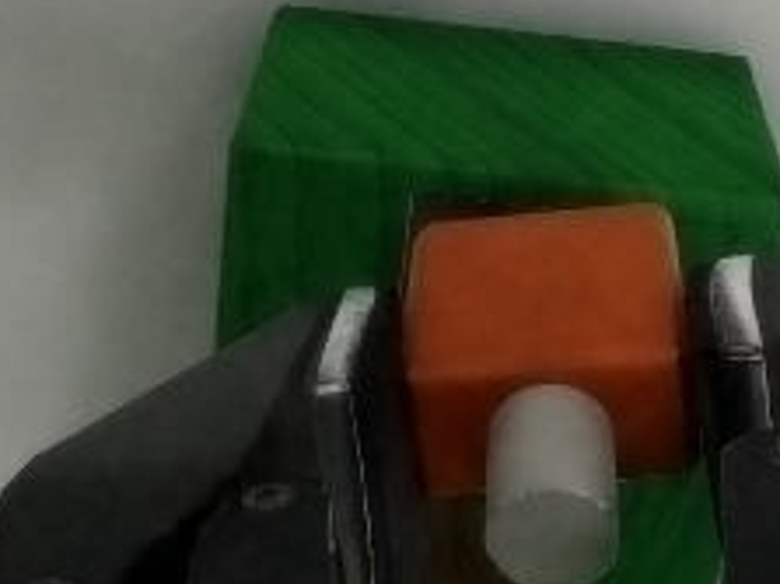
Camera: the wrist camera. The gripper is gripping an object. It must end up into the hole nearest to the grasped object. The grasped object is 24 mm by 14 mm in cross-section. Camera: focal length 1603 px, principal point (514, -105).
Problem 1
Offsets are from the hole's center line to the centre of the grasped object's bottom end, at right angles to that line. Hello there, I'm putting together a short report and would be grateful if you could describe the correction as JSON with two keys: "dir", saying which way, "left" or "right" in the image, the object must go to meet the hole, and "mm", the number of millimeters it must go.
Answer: {"dir": "left", "mm": 1.7}
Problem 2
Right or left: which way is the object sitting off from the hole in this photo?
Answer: right
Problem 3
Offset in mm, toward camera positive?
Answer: 7.2 mm
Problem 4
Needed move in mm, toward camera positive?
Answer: -7.2 mm
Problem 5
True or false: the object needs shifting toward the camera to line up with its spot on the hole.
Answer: False
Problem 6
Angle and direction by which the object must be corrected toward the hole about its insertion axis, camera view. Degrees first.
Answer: 14° clockwise
